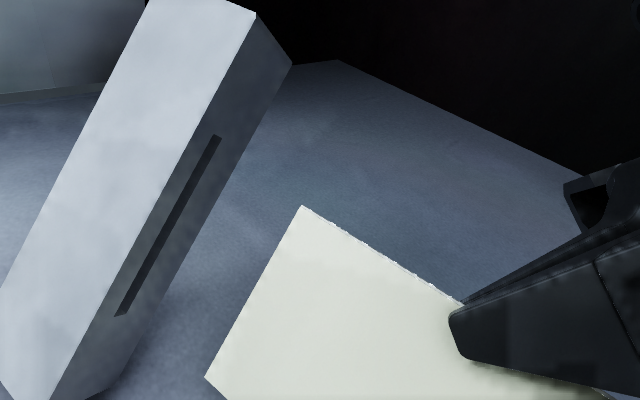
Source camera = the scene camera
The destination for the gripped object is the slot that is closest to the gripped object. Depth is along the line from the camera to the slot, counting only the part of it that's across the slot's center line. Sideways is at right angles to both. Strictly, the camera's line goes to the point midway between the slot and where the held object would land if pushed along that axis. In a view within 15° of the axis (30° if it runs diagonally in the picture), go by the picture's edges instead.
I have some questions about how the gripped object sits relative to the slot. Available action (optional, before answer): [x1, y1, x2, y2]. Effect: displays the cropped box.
[60, 20, 440, 400]
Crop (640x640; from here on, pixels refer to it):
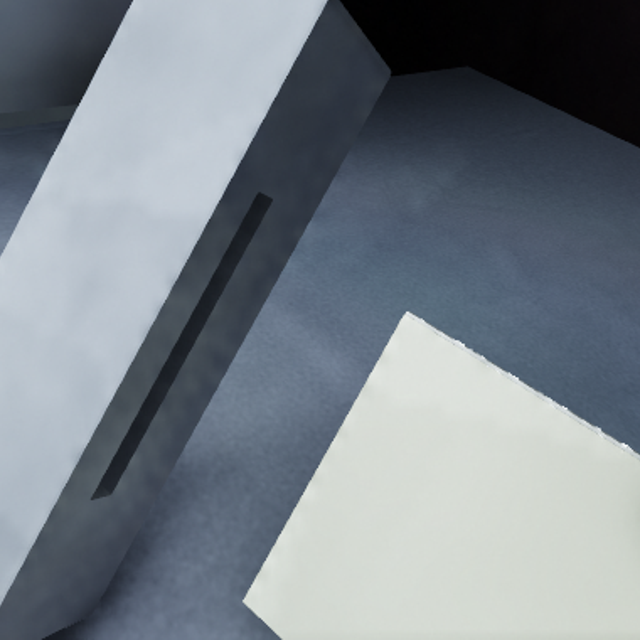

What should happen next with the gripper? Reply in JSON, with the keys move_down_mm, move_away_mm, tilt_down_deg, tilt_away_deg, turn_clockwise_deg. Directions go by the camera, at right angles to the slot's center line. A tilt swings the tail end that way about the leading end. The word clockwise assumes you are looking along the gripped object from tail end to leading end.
{"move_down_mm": 0.5, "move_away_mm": -11.2, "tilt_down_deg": 0, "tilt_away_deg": 1, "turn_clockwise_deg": 0}

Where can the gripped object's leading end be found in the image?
(325, 457)

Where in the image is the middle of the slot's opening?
(181, 349)

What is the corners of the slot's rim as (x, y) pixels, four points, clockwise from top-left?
(258, 191), (273, 199), (111, 494), (89, 500)

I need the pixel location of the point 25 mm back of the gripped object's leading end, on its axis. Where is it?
(426, 536)

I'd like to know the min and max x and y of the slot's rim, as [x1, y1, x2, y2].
[89, 191, 273, 500]

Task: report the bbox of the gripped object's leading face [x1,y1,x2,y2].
[241, 311, 409, 599]

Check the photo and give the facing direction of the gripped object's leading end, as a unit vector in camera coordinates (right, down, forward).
[-0.81, -0.49, 0.32]

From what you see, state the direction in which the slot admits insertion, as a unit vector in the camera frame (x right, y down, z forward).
[-0.81, -0.49, 0.31]

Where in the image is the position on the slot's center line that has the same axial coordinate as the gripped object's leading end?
(307, 447)

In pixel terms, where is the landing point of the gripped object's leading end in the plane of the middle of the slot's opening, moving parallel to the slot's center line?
(208, 367)
